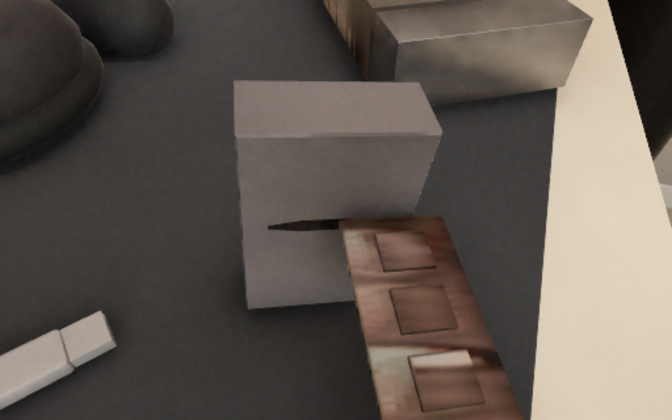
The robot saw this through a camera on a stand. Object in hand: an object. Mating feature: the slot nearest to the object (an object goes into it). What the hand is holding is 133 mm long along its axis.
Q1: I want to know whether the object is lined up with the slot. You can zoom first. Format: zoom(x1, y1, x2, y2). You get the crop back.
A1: zoom(190, 30, 580, 420)
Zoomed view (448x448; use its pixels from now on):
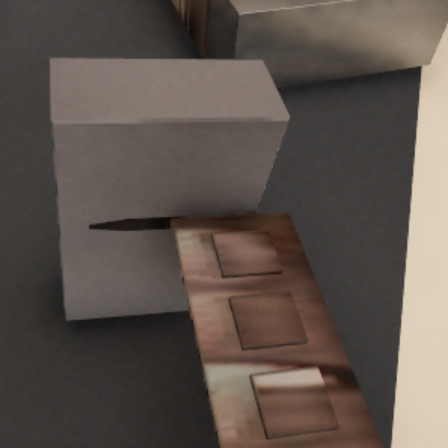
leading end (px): (230, 216)
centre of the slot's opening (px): (152, 223)
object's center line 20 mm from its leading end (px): (253, 292)
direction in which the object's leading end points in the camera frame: [-0.16, -0.76, 0.63]
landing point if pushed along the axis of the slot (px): (228, 210)
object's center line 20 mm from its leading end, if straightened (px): (253, 291)
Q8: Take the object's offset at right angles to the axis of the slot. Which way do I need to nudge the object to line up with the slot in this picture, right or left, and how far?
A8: Left, 17.6 mm
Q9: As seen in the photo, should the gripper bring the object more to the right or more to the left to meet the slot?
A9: It should bring it more to the left.
